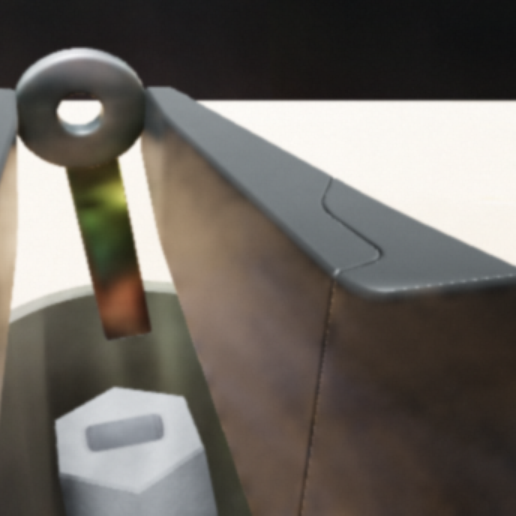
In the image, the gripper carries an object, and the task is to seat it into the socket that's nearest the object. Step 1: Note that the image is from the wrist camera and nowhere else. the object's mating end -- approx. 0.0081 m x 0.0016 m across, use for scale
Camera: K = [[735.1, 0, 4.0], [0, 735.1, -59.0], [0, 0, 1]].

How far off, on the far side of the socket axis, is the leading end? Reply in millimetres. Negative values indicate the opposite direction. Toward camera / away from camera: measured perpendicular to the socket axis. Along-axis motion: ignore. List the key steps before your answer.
Leading end at (128, 335), socket at (124, 432)
Gap along the axis ≈ 18.5 mm
Pushed straight in, it lands at (150, 446)
Its miss has a component of 17.8 px nearer to the camera
Scale that way ≈ 3.89 px/mm
Offset = 17.8 / 3.89 = 4.6 mm
=> -4.6
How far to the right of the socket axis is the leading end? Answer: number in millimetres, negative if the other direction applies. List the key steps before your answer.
Leading end at (128, 335), socket at (124, 432)
Gap along the axis ≈ 18.5 mm
Pushed straight in, it lands at (150, 446)
Its miss has a component of 22.5 px to the right
Scale that way ≈ 5.89 px/mm
Offset = 22.5 / 5.89 = 3.8 mm
=> 3.8
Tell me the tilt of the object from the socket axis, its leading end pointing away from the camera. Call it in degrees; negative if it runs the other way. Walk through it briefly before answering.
If it were straight, the object would be seen about 63° from end-on
It's seen about 40° from end-on
Its rear end leans 63 - 40 = 23° nearer to the camera, so its leading end points further from the camera
=> 23
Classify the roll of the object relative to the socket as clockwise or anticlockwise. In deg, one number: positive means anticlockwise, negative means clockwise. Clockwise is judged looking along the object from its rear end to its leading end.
-3
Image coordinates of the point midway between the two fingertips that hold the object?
(66, 122)
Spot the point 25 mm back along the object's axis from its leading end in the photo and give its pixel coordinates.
(103, 220)
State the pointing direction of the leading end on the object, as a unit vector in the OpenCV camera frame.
[0.22, 0.91, 0.36]
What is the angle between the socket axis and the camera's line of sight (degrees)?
58 degrees
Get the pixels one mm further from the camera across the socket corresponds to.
3.7
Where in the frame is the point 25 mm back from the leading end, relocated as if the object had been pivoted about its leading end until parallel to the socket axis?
(99, 187)
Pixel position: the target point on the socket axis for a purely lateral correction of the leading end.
(104, 325)
